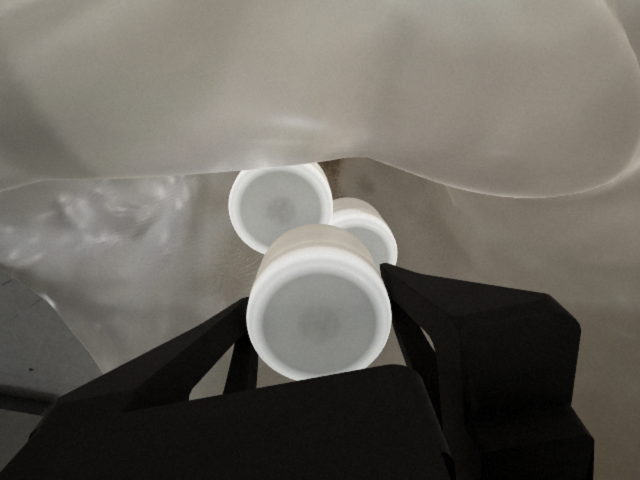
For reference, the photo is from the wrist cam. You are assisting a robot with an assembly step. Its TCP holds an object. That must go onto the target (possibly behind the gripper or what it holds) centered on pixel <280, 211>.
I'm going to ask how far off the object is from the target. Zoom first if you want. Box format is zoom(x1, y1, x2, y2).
zoom(180, 100, 480, 400)
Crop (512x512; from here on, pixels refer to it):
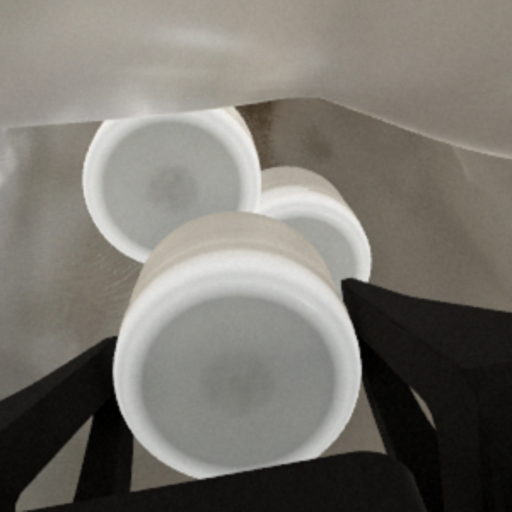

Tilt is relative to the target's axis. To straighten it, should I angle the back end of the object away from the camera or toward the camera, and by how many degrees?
Away from the camera, 4 degrees

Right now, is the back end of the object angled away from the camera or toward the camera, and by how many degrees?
Toward the camera, 4 degrees

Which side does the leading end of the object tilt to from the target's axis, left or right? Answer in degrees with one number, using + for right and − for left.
1

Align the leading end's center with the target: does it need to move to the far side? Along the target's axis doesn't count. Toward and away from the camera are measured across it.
no

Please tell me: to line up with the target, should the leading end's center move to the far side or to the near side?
near side

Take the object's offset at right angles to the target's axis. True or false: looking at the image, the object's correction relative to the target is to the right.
False

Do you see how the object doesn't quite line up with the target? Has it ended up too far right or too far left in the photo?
It's ended up too far right.
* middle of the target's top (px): (170, 190)
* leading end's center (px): (234, 308)
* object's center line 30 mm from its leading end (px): (237, 363)
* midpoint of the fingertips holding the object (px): (233, 332)
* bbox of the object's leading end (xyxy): [134, 212, 334, 395]
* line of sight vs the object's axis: 24 deg
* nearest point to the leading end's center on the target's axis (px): (164, 218)
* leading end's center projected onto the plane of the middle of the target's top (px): (231, 270)
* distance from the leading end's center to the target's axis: 31.2 mm
